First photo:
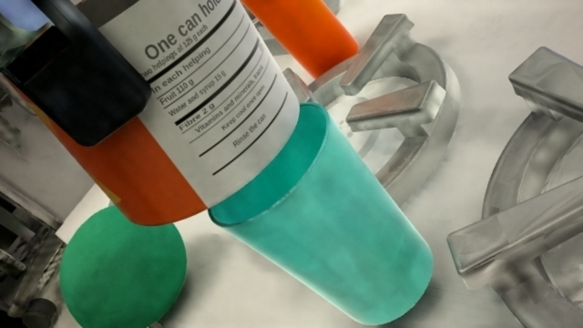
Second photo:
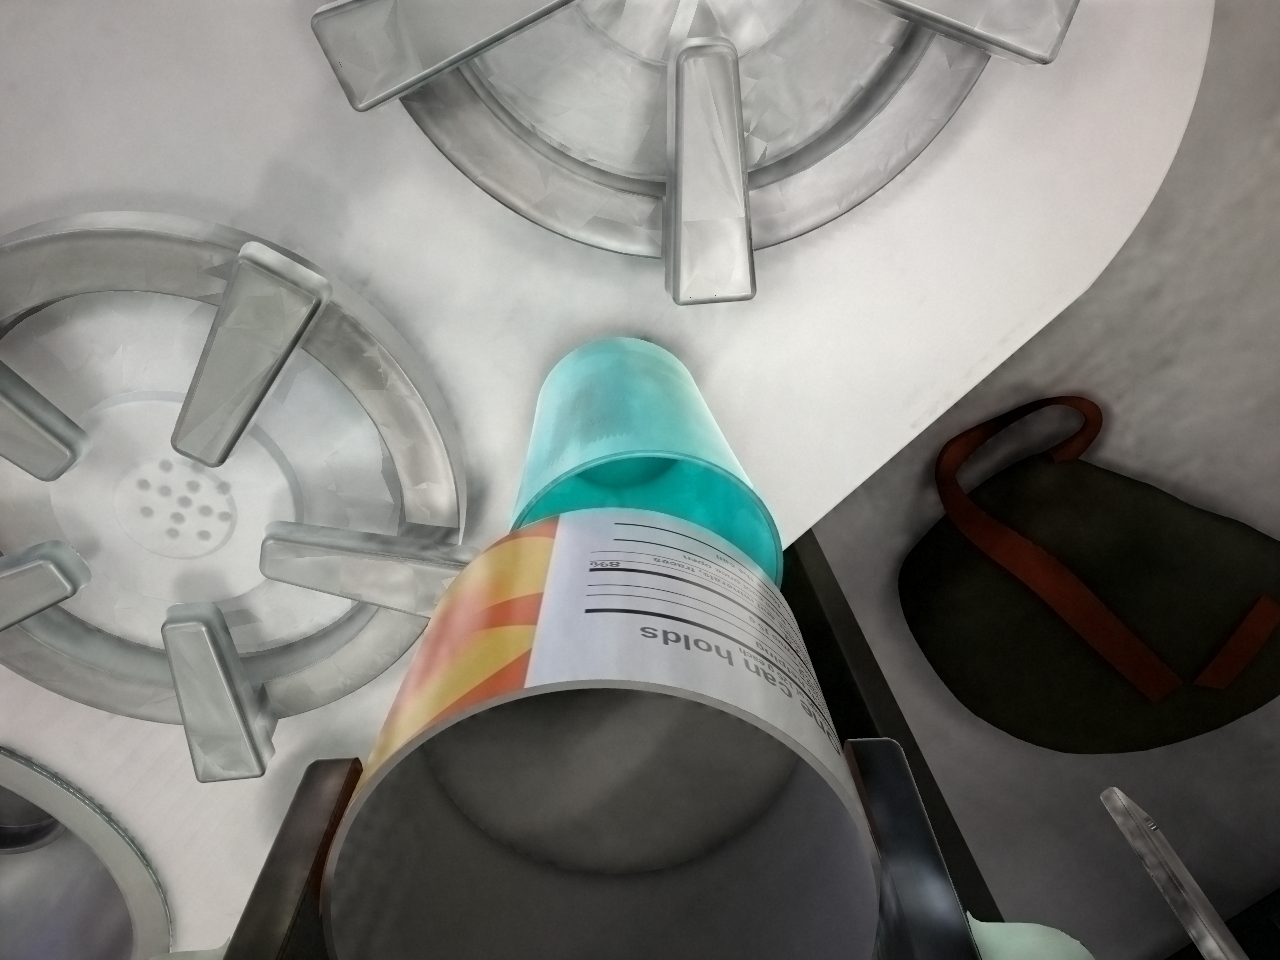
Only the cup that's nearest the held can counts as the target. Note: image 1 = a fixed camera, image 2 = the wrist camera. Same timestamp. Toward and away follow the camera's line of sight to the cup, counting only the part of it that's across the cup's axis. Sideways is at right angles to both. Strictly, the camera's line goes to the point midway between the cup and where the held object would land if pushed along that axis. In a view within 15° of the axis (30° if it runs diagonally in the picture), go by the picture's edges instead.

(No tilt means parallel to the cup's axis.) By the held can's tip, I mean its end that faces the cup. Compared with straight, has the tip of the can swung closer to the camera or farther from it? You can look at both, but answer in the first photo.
farther

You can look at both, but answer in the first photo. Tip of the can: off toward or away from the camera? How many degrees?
Away, 2°

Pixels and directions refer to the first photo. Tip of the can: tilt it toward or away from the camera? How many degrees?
Toward, 2°

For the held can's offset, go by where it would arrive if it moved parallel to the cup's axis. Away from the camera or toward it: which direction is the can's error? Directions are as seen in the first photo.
Away from the camera.

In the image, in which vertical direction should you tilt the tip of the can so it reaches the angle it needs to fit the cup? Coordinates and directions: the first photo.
Up

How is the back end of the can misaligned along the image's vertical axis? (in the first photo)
Tilted up

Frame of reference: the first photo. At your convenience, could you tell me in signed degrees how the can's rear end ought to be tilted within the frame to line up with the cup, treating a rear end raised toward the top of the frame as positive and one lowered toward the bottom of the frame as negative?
-11°

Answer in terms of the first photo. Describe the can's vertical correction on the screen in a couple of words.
Move it up

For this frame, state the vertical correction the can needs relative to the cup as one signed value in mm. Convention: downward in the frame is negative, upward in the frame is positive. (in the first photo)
+9.8 mm
